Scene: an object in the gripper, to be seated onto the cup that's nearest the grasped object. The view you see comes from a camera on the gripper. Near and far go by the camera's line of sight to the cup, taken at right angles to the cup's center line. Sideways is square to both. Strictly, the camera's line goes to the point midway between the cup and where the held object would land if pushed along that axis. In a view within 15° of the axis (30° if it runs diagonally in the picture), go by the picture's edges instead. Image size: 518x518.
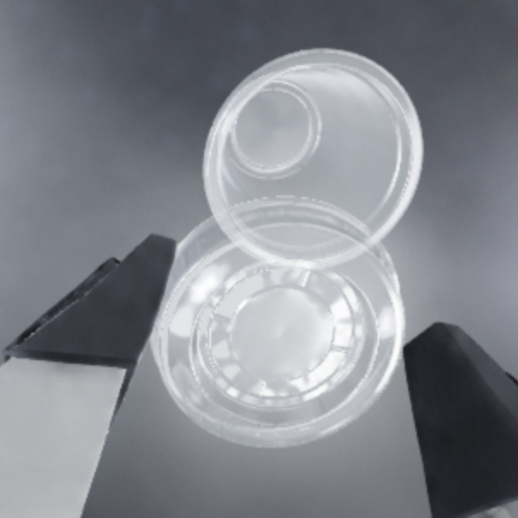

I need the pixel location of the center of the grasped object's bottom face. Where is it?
[277, 318]
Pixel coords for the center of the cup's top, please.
[319, 167]
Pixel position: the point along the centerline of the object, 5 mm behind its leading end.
[281, 335]
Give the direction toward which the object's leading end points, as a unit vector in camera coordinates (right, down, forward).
[-0.09, -0.21, 0.97]
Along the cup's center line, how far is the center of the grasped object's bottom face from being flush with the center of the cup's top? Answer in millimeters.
6.5 mm
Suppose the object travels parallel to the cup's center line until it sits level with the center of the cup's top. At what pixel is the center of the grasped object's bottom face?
[268, 299]
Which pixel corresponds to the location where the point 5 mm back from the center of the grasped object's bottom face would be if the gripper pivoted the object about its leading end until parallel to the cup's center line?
[284, 336]
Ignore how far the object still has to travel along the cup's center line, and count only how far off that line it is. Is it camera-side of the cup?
No.
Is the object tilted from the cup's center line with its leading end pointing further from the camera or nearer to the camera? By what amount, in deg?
5° further
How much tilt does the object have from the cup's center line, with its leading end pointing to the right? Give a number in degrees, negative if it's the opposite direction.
4
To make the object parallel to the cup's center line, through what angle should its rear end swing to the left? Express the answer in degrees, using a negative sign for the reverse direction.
-4
